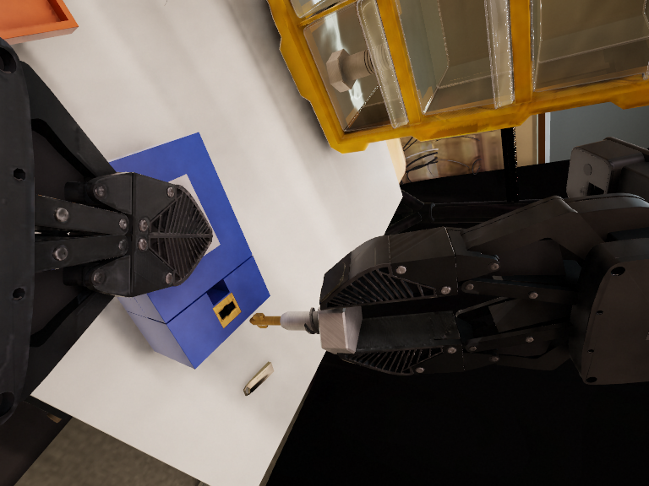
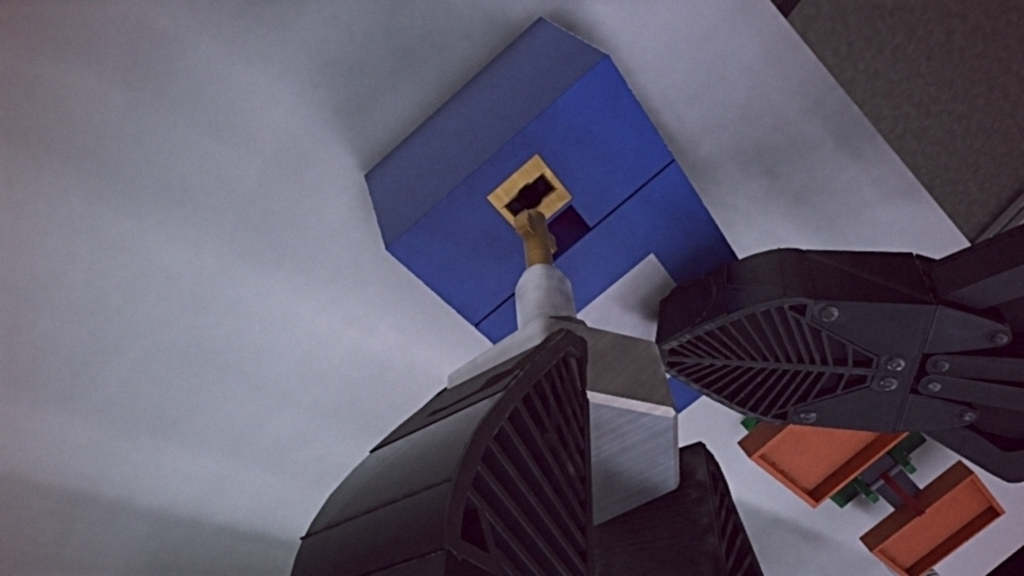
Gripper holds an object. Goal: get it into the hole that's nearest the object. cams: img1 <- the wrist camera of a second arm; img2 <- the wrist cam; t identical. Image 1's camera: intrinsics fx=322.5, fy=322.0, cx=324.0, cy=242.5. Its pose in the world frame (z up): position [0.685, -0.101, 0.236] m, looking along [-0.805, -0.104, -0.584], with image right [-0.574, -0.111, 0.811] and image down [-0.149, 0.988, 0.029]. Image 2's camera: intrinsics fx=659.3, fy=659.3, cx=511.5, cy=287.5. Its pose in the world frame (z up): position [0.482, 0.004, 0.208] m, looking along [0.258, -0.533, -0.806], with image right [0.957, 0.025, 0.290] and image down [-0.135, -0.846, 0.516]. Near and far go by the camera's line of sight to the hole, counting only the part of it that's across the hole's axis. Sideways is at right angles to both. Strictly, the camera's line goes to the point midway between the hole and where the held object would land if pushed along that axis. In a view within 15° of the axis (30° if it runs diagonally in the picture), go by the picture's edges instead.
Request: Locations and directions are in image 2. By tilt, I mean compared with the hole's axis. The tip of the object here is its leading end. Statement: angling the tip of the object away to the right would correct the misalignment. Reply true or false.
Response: false

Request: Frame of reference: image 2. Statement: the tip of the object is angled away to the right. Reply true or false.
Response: true

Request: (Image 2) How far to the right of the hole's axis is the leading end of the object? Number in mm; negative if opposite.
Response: -5

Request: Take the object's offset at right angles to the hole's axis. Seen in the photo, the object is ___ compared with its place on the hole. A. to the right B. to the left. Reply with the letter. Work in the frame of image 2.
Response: B

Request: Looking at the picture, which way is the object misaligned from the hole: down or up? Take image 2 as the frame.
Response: Up

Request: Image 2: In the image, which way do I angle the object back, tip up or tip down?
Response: Tip down

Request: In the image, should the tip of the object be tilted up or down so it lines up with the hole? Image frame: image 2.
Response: down
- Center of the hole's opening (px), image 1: [227, 310]
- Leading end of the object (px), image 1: [250, 320]
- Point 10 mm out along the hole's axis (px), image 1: [237, 312]
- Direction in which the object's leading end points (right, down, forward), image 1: [-0.93, 0.08, 0.36]
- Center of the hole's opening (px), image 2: [530, 197]
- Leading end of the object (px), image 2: [532, 213]
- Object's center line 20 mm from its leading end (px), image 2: [539, 264]
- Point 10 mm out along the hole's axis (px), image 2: [542, 213]
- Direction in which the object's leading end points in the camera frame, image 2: [-0.05, -0.65, 0.76]
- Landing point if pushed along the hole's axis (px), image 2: [511, 184]
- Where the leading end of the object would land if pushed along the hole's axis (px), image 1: [233, 316]
